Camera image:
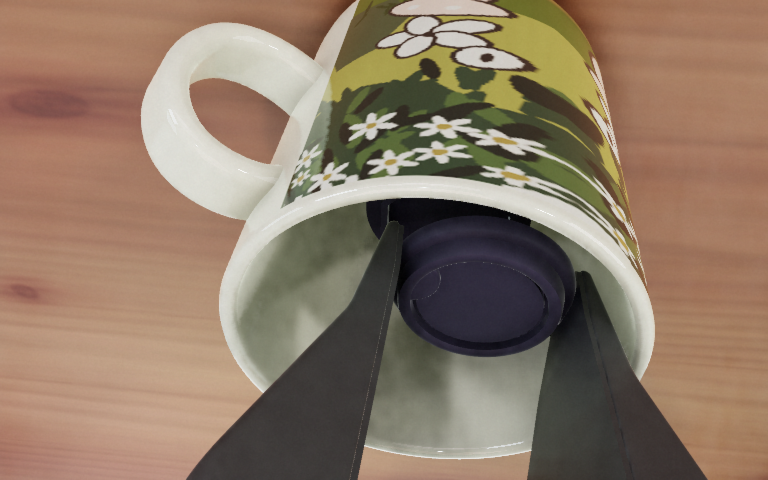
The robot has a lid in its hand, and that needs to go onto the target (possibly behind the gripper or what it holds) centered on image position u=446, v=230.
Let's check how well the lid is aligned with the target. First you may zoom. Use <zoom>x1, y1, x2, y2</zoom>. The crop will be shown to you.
<zoom>320, 40, 700, 420</zoom>
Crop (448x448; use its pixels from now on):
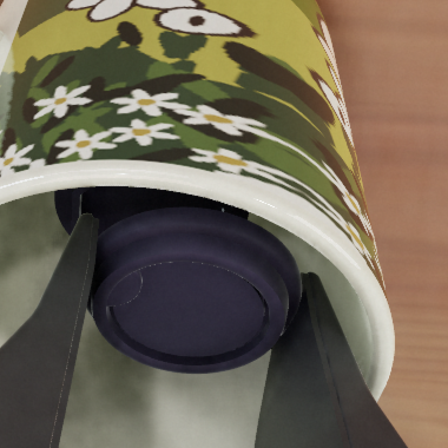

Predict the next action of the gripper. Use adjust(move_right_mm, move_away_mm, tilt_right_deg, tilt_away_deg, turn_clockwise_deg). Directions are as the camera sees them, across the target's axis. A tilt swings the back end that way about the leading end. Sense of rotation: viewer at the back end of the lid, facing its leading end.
adjust(-7.6, 5.1, 1, -1, 0)
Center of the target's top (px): (149, 224)
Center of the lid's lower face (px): (189, 283)
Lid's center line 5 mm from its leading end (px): (188, 307)
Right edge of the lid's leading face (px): (301, 293)
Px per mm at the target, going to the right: 5.6
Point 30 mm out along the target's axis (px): (137, 355)
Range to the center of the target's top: 19.2 cm
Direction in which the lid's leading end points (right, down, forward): [0.13, -0.73, 0.67]
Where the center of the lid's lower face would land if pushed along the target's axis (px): (193, 206)
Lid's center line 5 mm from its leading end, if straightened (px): (188, 306)
